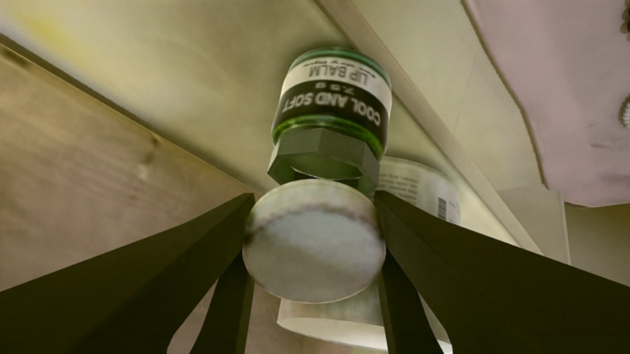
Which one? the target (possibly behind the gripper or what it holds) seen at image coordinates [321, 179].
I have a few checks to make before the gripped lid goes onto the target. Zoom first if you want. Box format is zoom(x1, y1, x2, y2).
zoom(170, 100, 420, 350)
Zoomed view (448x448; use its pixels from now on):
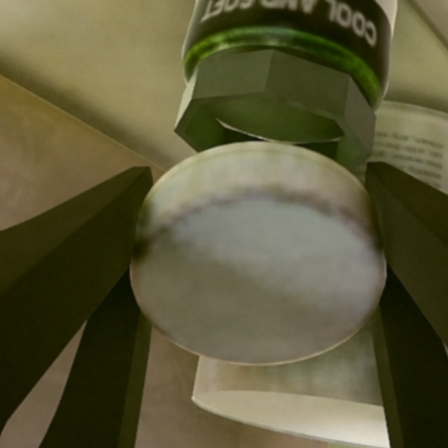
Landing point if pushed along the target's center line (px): [273, 155]

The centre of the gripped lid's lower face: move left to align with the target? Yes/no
Yes

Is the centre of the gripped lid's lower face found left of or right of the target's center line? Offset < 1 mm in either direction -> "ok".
ok

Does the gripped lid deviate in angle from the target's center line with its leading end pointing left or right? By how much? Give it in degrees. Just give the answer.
Left, 7°

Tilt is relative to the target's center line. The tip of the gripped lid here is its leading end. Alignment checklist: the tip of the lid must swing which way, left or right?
right
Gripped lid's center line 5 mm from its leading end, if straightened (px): [251, 273]
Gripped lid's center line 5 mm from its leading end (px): [258, 264]
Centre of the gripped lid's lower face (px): [258, 237]

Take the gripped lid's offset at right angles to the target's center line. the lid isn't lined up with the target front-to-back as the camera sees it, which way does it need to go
forward, toward the camera

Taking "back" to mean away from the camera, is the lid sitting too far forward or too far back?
too far back

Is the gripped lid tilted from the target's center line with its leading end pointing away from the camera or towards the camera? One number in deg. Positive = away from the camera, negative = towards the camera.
+27

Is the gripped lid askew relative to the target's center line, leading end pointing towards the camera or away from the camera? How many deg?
Away, 27°
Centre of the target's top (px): [270, 143]
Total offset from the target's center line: 3.7 mm
